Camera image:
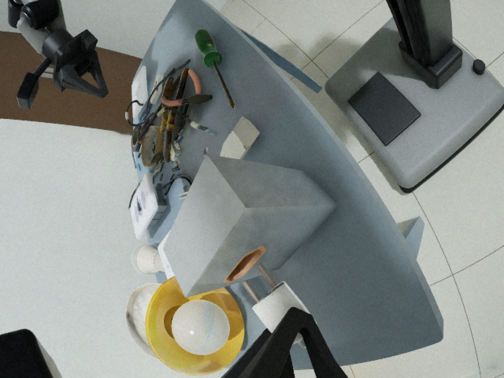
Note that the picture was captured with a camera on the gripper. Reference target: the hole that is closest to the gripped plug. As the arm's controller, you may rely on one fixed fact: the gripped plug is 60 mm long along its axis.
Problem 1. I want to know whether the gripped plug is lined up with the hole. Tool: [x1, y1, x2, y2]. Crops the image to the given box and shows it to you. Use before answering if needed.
[180, 188, 370, 378]
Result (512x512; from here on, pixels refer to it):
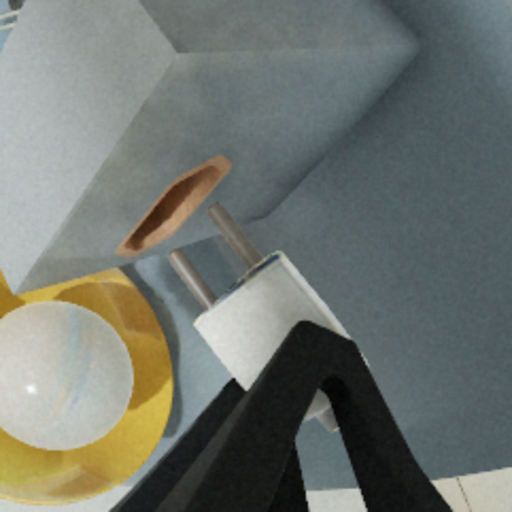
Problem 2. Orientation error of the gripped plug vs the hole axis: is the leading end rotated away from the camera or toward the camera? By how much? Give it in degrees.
1° toward
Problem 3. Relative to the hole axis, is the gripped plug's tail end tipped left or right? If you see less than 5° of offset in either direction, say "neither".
neither
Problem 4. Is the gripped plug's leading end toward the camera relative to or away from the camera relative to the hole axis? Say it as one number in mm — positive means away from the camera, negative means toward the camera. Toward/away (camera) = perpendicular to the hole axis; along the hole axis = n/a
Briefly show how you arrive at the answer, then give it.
Leading end at (190, 229), hole at (172, 211)
Gap along the axis ≈ 8.6 mm
Pushed straight in, it lands at (172, 202)
Its miss has a component of 7.4 px toward the camera
Scale that way ≈ 1.23 px/mm
Offset = 7.4 / 1.23 = 6.0 mm
So: -6.0
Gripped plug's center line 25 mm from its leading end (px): (252, 309)
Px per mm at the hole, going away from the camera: 1.2
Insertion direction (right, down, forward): [-0.53, -0.66, 0.54]
